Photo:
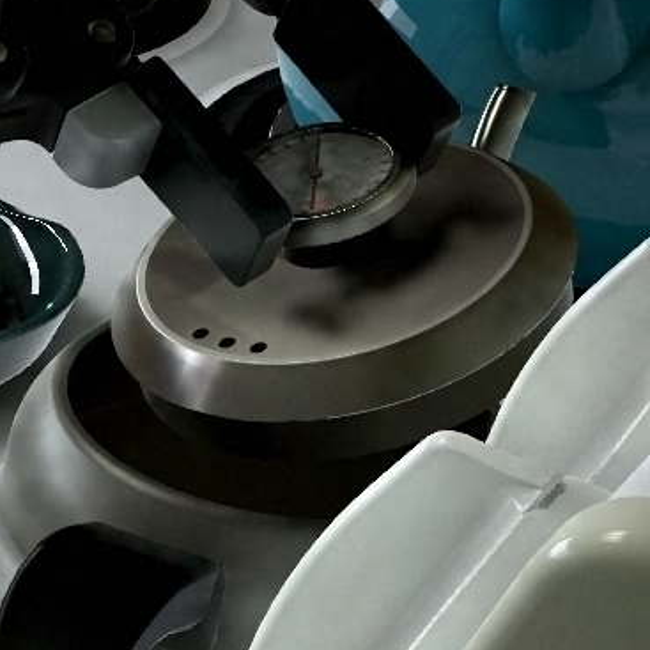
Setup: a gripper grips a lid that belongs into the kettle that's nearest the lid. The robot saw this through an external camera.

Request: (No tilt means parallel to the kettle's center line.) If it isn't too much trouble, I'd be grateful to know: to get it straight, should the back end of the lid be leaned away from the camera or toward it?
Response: Away
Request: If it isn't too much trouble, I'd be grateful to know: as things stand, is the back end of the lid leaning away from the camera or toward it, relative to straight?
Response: Toward
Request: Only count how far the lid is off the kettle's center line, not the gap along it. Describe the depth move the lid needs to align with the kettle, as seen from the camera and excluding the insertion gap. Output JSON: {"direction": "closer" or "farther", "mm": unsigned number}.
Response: {"direction": "farther", "mm": 6.7}
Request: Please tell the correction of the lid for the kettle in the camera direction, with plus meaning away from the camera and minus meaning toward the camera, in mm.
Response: +6.7 mm
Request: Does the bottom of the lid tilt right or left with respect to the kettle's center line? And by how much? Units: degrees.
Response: Right, 19.9 degrees
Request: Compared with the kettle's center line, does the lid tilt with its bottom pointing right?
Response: Yes
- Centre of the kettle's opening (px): (280, 407)
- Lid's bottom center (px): (352, 325)
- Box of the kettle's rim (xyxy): [65, 304, 495, 522]
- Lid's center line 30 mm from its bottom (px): (317, 184)
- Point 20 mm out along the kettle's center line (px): (297, 311)
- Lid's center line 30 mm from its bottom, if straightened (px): (379, 172)
